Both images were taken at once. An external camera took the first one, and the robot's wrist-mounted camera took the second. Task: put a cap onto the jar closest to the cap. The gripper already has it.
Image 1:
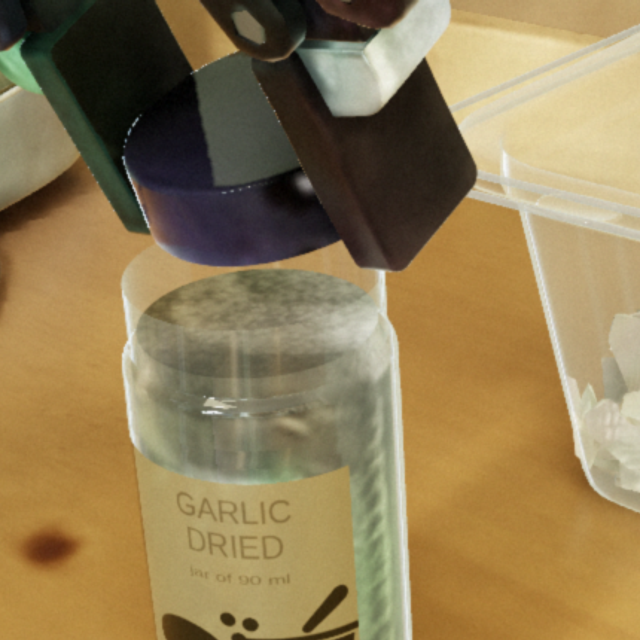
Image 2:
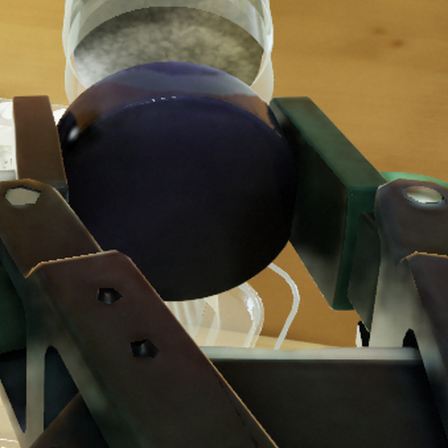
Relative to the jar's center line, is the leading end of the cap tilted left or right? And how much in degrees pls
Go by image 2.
6 deg left
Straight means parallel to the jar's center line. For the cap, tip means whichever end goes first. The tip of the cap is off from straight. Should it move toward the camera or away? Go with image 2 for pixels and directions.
toward
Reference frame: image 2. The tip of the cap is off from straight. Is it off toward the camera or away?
away
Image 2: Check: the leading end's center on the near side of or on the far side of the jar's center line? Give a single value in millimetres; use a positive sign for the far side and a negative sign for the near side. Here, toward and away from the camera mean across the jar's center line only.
10
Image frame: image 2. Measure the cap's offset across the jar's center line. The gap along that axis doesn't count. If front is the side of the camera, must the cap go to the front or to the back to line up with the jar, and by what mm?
To the front, 10 mm.
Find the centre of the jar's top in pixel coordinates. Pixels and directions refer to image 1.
(256,320)
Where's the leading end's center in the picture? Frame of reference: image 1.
(290,179)
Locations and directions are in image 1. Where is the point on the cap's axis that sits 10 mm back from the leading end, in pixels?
(270,123)
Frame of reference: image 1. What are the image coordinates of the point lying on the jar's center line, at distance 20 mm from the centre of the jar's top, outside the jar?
(245,198)
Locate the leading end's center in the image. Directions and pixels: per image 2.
(164,164)
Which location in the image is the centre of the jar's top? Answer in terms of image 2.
(165,58)
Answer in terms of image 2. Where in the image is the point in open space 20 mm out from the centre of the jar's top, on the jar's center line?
(167,130)
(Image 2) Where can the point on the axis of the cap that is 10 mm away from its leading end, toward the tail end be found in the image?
(171,196)
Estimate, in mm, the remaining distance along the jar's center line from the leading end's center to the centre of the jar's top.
19 mm
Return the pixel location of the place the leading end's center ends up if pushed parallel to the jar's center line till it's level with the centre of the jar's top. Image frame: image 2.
(162,95)
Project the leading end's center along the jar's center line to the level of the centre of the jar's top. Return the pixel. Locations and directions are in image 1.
(298,294)
